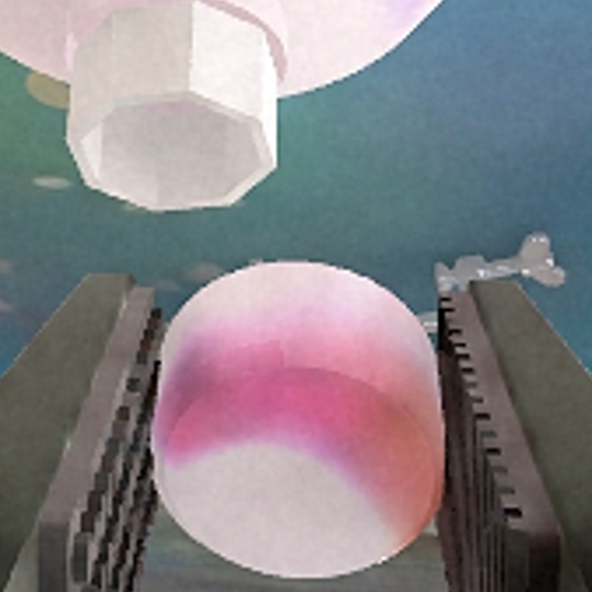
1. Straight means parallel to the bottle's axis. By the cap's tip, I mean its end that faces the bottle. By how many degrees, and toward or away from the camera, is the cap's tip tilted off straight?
27 degrees, away from the camera.

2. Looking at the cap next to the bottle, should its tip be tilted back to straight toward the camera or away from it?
Its tip should be tilted back toward the camera.

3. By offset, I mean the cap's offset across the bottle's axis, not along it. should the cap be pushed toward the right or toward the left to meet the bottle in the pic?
toward the left

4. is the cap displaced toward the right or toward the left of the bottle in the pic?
toward the right

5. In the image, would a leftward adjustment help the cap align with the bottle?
Yes
